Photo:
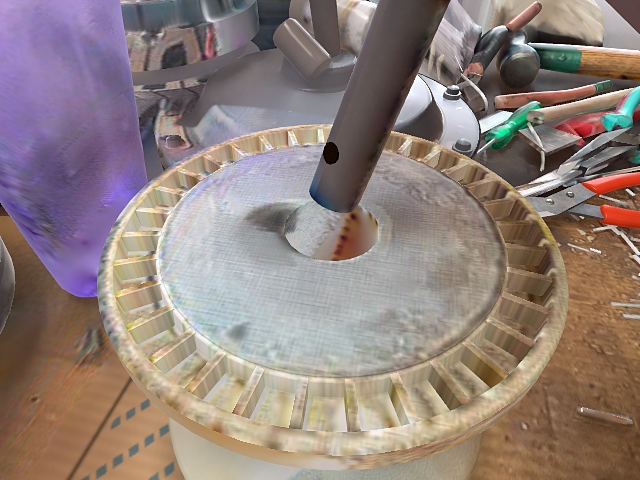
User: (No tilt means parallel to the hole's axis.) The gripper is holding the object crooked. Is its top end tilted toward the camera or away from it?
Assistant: away
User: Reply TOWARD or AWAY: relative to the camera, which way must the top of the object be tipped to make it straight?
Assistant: TOWARD
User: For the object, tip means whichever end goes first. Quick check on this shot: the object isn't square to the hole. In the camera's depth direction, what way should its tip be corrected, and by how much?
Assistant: Away from the camera, 8°
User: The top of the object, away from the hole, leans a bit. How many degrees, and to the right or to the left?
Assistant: 18° to the right
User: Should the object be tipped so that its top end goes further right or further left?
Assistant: left
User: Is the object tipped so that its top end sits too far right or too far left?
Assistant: right
